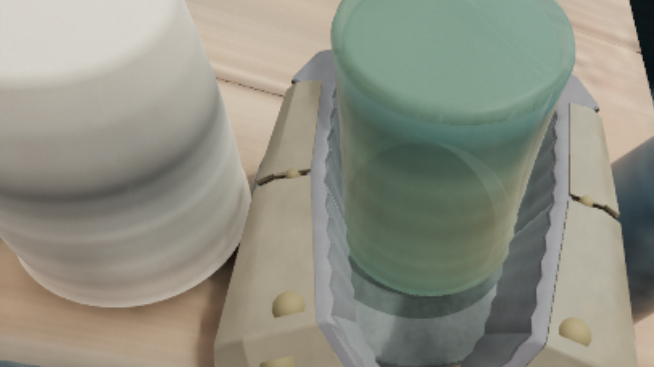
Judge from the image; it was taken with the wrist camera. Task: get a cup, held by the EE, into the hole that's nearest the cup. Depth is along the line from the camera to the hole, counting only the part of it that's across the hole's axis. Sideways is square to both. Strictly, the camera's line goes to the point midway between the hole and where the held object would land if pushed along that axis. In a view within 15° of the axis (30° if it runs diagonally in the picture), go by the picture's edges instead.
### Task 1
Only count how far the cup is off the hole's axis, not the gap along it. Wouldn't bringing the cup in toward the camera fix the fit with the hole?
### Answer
No

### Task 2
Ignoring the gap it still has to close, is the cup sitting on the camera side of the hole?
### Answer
Yes

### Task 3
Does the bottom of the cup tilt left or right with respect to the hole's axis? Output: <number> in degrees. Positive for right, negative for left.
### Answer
+13

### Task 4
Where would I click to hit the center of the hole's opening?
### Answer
[412, 207]

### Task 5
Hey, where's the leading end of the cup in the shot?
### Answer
[427, 209]

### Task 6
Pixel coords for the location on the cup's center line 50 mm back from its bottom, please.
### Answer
[440, 124]

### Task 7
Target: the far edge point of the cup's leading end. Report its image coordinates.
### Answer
[464, 147]

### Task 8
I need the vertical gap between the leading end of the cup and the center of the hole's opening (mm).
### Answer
9.5 mm

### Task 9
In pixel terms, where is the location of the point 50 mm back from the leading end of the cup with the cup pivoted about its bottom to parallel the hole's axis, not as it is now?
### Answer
[479, 131]

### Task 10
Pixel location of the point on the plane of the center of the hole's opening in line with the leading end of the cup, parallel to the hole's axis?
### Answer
[420, 220]
